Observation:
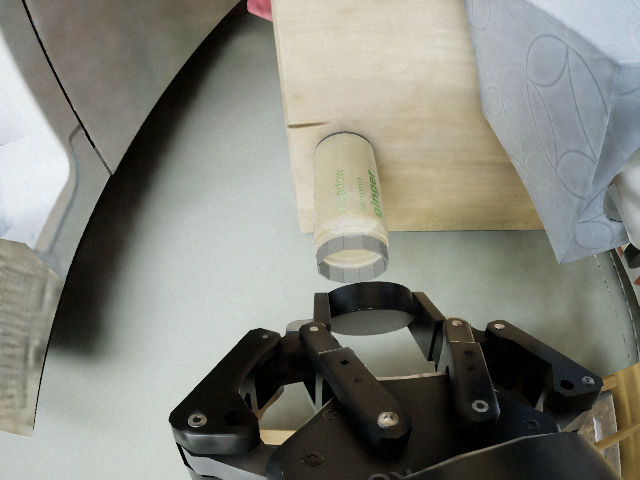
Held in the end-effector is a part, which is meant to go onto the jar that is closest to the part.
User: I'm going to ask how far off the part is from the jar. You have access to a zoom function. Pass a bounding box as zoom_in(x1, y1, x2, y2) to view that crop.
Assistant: zoom_in(280, 190, 460, 370)
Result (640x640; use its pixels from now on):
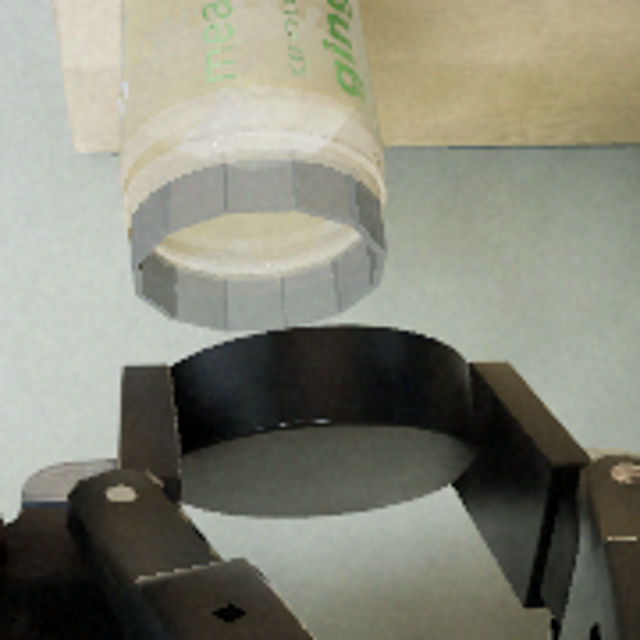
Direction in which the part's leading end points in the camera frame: [0.00, -0.85, 0.53]
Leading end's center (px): (311, 390)
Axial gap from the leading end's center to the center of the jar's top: 22.2 mm
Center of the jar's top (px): (259, 275)
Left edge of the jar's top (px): (131, 284)
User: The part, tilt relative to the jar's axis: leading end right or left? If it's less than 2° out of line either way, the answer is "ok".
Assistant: ok
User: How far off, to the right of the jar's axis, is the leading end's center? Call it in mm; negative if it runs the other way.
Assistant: 7.1
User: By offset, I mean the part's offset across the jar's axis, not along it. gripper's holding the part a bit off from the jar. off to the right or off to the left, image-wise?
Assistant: to the right
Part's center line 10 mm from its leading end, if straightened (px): (315, 450)
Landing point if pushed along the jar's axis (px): (301, 265)
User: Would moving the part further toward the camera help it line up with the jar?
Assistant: No
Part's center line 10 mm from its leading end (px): (315, 451)
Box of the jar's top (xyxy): [132, 206, 386, 331]
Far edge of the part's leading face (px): (311, 440)
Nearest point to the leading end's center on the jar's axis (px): (266, 399)
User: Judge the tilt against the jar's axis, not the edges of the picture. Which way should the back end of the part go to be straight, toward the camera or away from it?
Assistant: Toward the camera, by 2°.
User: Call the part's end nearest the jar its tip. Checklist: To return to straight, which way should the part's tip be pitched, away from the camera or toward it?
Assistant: The tip should be pitched 2° away from the camera.
